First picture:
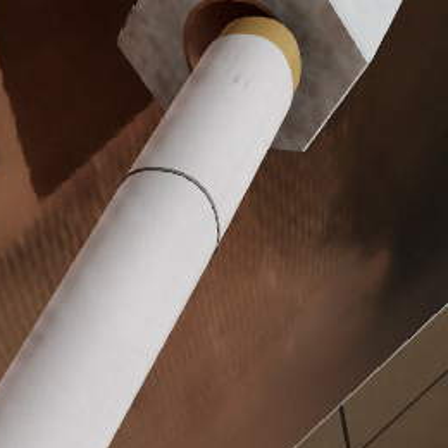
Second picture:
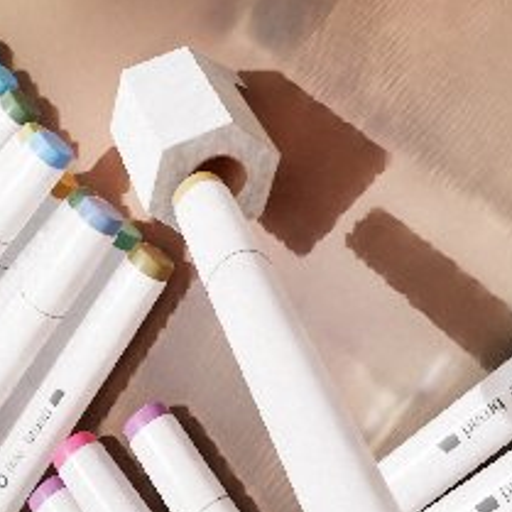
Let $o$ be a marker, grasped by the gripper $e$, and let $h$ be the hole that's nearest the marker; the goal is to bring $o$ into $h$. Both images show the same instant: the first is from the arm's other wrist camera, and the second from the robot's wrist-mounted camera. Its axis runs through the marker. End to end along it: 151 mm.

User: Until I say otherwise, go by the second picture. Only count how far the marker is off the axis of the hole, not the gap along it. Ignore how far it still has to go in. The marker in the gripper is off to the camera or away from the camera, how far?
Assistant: To the camera, 4 mm.
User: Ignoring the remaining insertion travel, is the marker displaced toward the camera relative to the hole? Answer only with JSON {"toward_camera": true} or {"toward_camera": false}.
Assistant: {"toward_camera": true}
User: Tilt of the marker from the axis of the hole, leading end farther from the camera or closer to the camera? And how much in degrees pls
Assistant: 0.2 deg closer
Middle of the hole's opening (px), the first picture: [236, 53]
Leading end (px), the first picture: [260, 57]
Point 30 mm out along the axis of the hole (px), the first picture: [161, 181]
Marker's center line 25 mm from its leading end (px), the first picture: [198, 165]
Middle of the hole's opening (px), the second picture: [214, 183]
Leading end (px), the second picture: [197, 192]
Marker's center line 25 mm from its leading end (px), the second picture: [224, 249]
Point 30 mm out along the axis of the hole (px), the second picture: [249, 249]
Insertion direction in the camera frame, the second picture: [-0.38, -0.53, 0.76]
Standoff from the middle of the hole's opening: 5 mm
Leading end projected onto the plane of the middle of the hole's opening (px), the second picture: [192, 182]
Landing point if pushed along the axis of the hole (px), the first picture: [272, 37]
